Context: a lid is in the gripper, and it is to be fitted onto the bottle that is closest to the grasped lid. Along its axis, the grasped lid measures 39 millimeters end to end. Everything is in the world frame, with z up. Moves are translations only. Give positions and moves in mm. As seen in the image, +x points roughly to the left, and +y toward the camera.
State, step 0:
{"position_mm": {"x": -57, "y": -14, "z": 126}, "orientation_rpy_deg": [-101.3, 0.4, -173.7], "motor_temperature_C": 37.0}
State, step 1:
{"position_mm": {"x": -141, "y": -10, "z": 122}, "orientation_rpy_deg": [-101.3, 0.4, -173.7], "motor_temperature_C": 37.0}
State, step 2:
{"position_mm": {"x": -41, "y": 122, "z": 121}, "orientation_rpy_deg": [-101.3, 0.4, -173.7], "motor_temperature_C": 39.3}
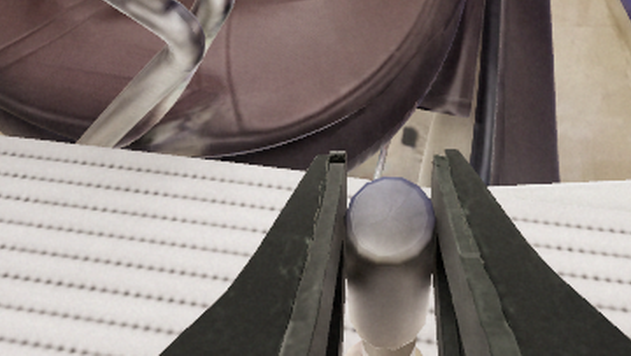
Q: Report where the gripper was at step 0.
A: {"x": -57, "y": -14, "z": 126}

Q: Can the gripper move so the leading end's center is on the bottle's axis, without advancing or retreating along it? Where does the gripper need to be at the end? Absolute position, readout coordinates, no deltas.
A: {"x": -41, "y": 122, "z": 121}

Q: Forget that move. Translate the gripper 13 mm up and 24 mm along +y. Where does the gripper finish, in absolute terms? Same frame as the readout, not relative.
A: {"x": -41, "y": 146, "z": 134}
